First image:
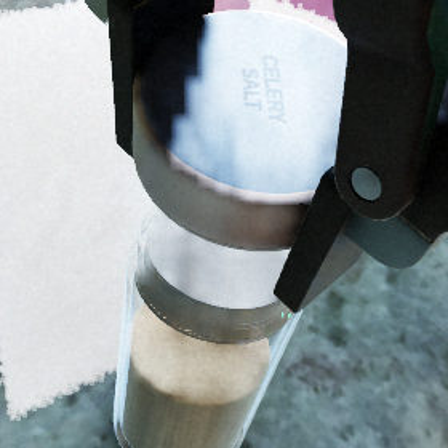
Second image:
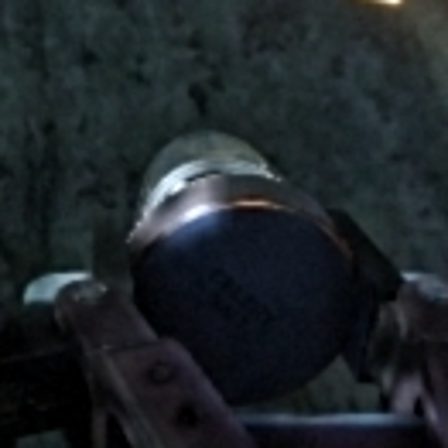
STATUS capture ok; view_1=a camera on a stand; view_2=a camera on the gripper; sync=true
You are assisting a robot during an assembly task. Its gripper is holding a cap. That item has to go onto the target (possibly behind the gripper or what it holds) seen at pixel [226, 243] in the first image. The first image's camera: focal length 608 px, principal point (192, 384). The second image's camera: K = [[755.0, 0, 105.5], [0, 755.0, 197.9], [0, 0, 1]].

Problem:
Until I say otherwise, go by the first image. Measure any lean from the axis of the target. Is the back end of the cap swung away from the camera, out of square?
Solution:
No

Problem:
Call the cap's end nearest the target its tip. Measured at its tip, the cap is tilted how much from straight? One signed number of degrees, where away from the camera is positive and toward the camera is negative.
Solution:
+12°
